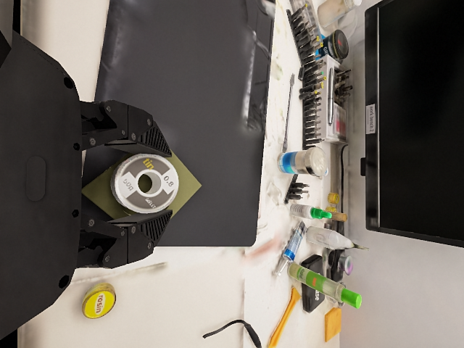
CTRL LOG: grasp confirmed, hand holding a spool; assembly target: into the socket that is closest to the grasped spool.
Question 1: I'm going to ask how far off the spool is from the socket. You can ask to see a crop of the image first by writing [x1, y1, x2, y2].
[80, 120, 200, 240]
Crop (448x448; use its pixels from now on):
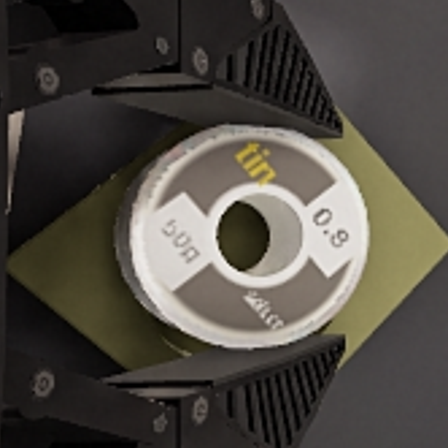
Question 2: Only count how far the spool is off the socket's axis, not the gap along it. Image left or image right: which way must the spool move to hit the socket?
Image right
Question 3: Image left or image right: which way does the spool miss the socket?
Image left
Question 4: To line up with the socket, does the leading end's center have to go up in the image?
No
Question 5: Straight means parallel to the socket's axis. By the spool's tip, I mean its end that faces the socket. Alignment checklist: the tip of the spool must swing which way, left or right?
right
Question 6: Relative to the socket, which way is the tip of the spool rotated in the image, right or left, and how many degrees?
Left, 2 degrees
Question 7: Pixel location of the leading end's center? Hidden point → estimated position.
(231, 236)
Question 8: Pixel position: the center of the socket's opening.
(250, 271)
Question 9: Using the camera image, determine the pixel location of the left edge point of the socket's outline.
(135, 276)
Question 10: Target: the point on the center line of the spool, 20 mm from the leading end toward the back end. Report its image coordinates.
(250, 236)
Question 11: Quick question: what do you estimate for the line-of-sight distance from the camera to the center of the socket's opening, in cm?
23.2 cm
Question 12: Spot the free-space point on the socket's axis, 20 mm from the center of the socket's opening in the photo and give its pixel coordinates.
(267, 276)
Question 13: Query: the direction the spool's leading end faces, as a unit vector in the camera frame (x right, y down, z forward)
[-0.62, 0.03, 0.79]
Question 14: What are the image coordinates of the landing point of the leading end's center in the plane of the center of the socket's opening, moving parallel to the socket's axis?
(228, 236)
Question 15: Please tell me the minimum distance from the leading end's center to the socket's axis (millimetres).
12.0
